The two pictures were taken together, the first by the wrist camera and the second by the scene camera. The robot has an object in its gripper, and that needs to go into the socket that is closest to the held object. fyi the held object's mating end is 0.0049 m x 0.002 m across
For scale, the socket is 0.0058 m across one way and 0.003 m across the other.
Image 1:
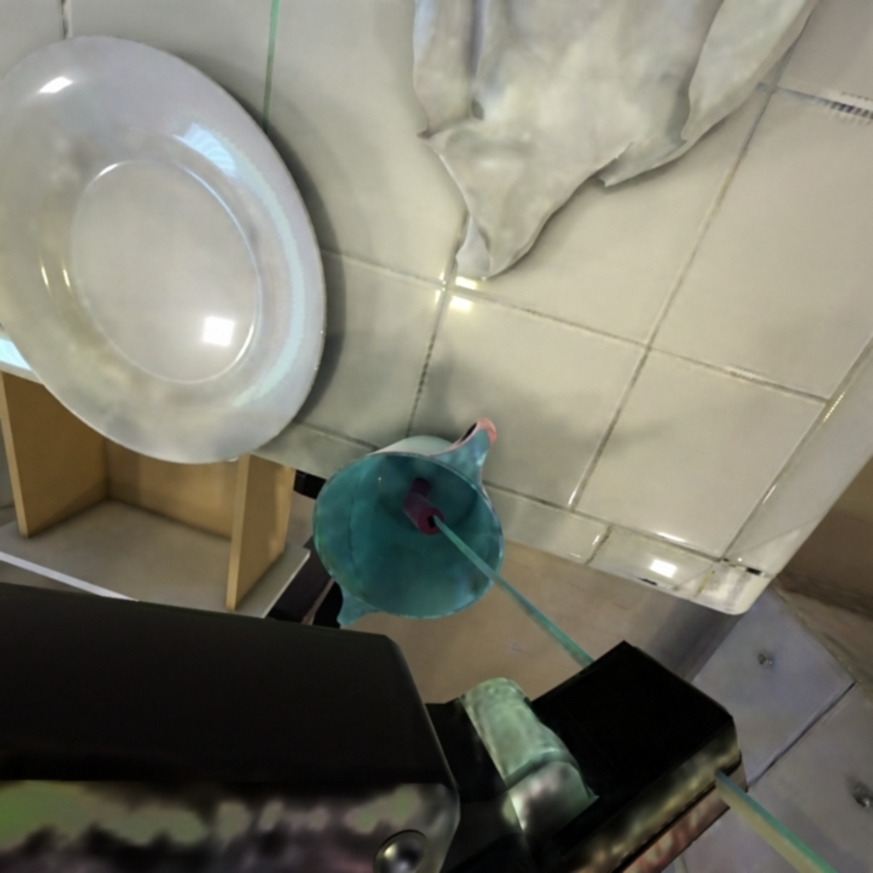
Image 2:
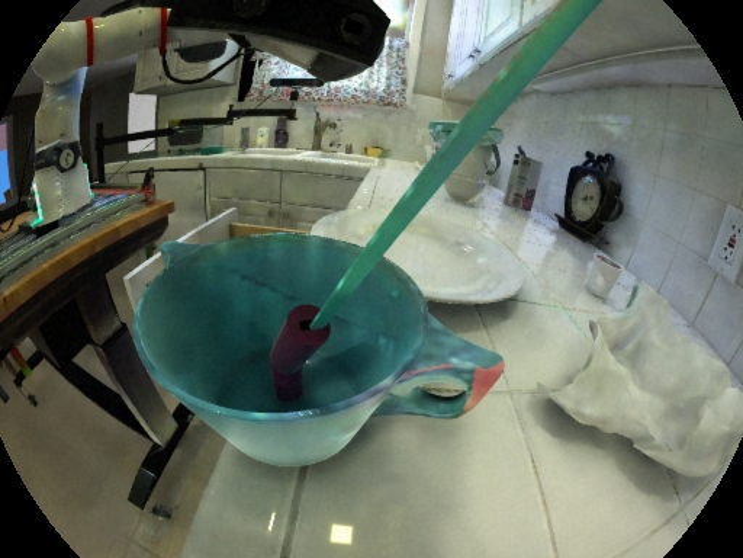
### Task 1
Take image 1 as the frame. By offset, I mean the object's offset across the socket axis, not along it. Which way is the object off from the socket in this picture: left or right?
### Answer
right
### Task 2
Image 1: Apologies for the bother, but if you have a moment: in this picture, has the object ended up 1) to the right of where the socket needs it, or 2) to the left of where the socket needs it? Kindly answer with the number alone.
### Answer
1
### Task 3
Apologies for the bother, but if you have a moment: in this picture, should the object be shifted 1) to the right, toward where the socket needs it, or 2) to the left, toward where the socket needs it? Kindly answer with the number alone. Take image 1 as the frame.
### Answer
2
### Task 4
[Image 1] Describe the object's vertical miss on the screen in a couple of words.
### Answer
Too far up
